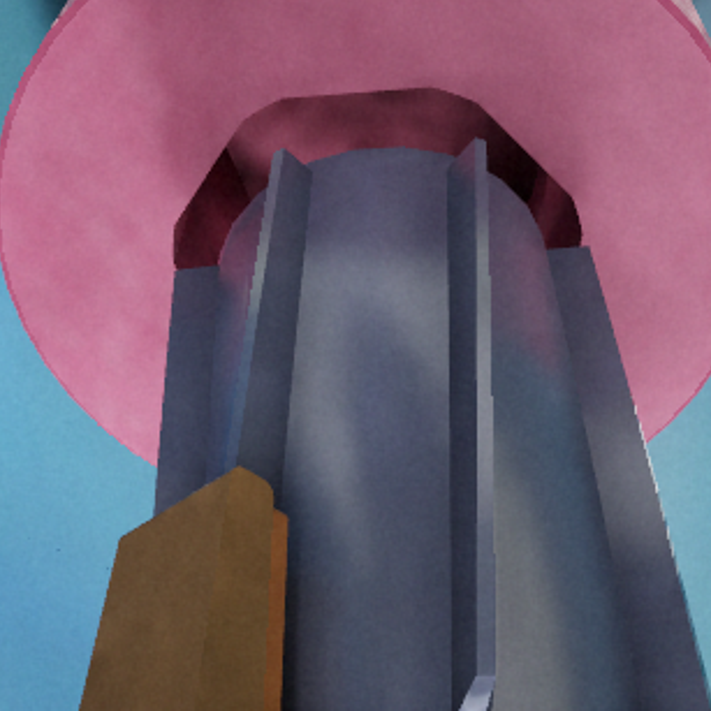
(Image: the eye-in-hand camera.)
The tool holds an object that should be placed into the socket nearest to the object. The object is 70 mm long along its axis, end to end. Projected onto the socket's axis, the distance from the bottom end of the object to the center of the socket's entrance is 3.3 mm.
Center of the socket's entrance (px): [378, 268]
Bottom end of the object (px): [383, 279]
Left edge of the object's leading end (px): [217, 282]
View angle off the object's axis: 43°
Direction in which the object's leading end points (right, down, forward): [-0.08, -0.69, 0.72]
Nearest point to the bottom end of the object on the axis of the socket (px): [377, 283]
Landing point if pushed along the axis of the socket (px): [384, 264]
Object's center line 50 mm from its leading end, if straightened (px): [368, 606]
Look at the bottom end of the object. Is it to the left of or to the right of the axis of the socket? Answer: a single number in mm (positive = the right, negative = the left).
0.7
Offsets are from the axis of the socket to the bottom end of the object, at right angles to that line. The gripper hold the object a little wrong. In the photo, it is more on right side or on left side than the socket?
Right side
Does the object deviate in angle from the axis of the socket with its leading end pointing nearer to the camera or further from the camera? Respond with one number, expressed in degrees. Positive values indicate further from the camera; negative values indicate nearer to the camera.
-8
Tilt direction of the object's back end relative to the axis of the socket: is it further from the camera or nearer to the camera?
Further
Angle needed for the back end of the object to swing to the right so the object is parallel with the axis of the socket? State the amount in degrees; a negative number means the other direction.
-5
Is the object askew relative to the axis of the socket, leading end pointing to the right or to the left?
Left
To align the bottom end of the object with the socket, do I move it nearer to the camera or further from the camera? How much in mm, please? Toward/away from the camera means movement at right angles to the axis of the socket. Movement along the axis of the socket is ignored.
Further, 0.7 mm
